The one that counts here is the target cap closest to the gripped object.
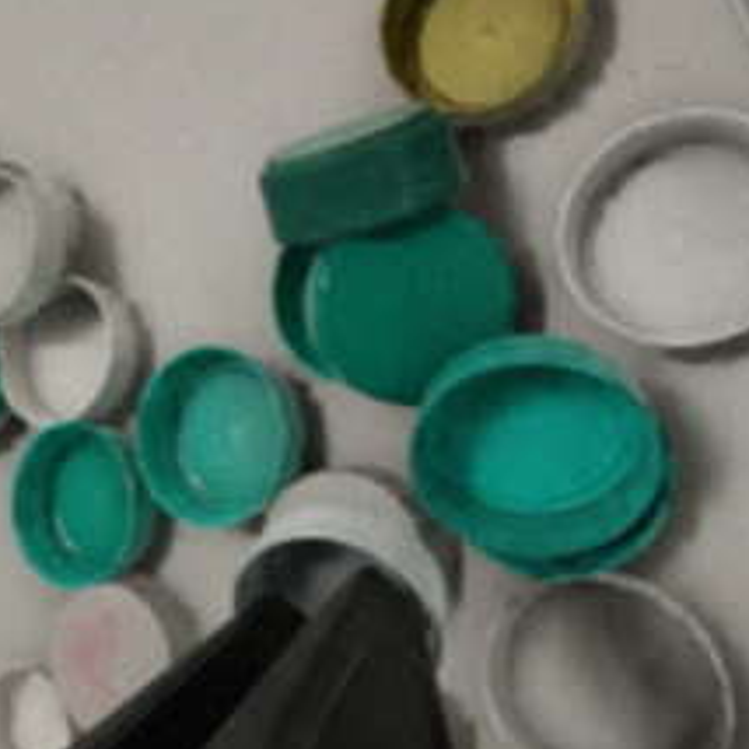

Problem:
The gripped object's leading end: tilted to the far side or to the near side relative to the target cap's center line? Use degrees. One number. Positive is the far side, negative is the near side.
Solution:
8

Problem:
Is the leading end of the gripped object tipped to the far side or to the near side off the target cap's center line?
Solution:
far side

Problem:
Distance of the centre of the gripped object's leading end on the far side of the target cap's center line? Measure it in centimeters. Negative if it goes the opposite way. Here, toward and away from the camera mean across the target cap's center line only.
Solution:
-0.5

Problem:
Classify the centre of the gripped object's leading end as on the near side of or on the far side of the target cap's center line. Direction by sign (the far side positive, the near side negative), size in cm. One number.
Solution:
-0.5

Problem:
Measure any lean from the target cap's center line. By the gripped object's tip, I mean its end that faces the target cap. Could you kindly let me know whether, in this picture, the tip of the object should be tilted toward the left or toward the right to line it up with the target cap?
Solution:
The tip should be tilted toward the left.

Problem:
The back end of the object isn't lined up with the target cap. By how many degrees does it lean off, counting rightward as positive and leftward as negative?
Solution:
-6°
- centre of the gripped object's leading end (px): (350, 578)
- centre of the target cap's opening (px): (531, 466)
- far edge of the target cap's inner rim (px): (519, 553)
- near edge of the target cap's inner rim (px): (544, 366)
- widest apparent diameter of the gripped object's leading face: 195 px
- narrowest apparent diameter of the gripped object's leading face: 149 px
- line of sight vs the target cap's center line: 38°

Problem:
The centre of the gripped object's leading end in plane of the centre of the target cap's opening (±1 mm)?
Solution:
no
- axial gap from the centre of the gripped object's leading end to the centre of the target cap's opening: 3.5 cm
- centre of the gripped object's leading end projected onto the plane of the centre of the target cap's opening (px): (379, 432)
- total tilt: 9°
